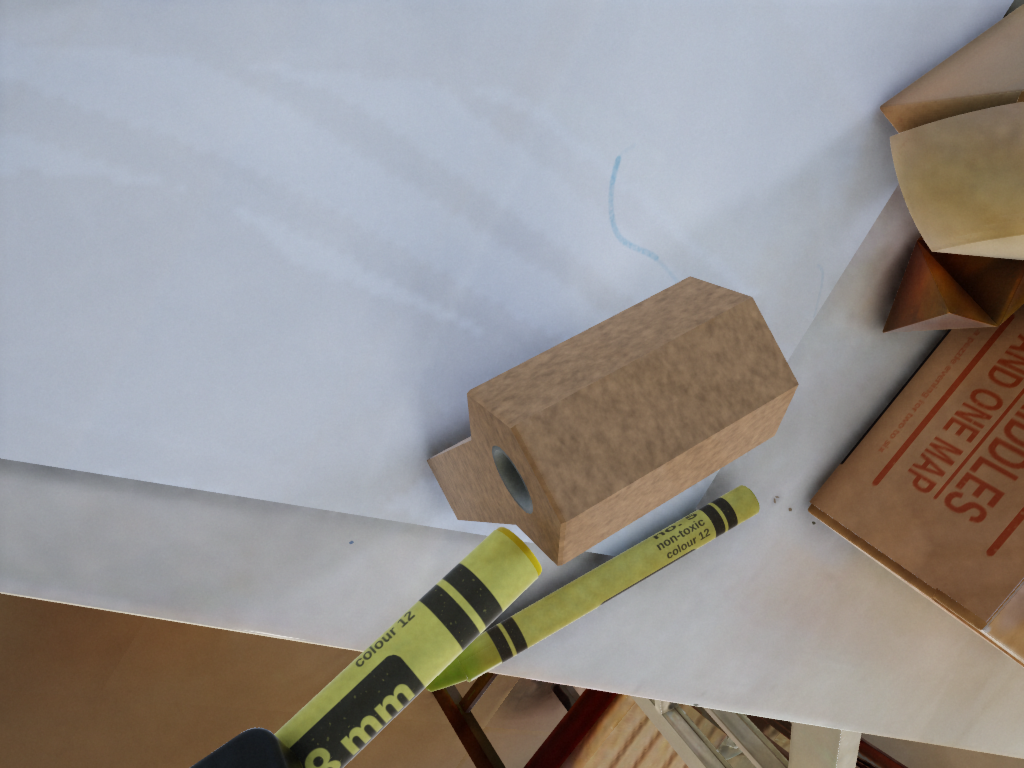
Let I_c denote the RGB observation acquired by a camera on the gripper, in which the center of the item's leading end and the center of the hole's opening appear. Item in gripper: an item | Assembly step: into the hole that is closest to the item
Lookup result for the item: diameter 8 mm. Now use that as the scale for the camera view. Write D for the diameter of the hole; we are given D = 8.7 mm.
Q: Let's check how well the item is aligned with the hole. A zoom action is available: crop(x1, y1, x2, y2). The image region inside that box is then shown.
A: crop(300, 368, 700, 768)
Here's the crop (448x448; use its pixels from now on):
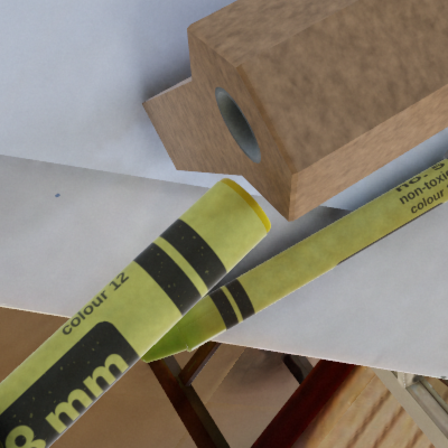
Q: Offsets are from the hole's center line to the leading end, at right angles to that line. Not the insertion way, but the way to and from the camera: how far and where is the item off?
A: 1 mm too close to the camera
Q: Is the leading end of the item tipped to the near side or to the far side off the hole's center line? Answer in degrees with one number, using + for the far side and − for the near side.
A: 1
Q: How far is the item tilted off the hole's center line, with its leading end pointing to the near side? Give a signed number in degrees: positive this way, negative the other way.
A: -1
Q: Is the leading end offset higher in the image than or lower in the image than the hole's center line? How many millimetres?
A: 8 mm lower
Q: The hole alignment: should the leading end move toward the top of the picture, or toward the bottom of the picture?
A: up
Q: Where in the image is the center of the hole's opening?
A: (237, 125)
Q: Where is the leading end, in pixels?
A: (247, 202)
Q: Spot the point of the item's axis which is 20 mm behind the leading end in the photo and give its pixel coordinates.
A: (113, 330)
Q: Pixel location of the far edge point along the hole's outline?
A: (230, 130)
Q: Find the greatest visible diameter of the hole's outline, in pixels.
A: 75
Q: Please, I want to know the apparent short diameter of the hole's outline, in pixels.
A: 18
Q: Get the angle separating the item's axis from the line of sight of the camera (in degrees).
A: 77
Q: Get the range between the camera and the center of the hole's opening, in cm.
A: 11.0 cm
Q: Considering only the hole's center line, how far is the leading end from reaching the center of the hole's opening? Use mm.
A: 4 mm
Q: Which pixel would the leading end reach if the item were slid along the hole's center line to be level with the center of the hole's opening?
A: (274, 186)
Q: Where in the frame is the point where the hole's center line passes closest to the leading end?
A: (210, 140)
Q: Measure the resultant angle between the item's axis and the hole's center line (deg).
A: 13
